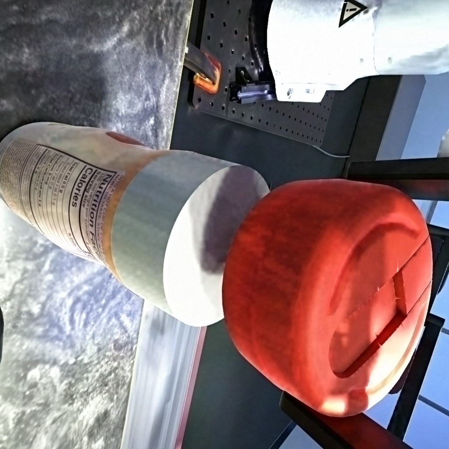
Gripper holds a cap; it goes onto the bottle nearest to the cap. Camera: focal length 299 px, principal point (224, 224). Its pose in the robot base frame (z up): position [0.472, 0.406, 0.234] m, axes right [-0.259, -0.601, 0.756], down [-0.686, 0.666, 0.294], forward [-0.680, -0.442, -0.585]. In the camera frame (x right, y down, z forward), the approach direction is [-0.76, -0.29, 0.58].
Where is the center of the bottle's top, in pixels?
(230, 248)
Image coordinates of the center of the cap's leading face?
(300, 277)
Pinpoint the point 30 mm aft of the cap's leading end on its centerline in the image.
(376, 305)
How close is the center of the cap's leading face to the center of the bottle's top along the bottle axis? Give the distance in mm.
25.6 mm
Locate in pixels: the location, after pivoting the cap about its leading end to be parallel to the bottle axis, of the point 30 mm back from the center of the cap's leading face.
(383, 314)
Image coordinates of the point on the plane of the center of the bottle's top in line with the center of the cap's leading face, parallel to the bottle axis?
(247, 254)
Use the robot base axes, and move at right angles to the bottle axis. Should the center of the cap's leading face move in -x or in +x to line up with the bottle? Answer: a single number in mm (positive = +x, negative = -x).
12.1
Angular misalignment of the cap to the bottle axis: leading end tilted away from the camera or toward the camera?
Away
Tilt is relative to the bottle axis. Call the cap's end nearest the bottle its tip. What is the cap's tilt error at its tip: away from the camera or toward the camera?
The tip is off by 20° away from the camera.
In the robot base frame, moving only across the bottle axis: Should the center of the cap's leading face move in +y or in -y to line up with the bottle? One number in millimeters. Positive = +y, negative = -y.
7.5
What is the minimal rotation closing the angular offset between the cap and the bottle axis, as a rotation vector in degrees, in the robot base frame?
[7, -19, 0]
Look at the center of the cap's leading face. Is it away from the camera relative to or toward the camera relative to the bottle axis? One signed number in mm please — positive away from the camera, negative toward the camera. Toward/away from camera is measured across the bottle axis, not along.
14.2
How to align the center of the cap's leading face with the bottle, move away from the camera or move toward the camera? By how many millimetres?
Toward, 14.2 mm
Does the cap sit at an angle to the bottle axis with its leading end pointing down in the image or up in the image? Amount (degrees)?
Down, 3°
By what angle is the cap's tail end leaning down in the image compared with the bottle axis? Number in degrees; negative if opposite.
-3
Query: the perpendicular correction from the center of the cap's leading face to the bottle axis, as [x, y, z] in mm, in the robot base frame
[12.1, 7.5, 0.0]
